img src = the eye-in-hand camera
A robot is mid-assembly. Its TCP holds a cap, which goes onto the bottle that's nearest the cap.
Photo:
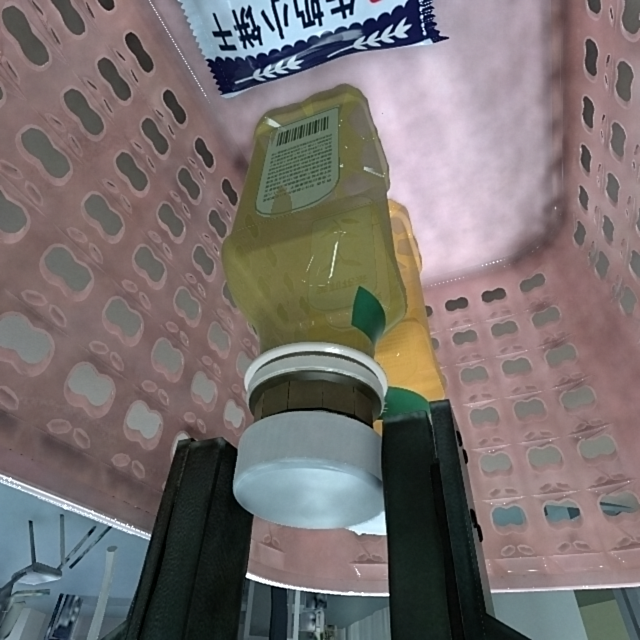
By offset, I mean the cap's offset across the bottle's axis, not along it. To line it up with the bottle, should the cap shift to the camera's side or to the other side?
the other side
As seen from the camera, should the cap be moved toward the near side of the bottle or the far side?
far
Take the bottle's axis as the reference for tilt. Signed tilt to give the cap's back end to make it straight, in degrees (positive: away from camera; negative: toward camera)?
+4.6°
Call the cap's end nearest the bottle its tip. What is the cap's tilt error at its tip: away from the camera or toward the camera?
The tip is off by 4.6° away from the camera.
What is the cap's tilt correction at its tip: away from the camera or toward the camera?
The tip needs 4.6° toward the camera.
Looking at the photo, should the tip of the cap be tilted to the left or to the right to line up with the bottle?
To the left.
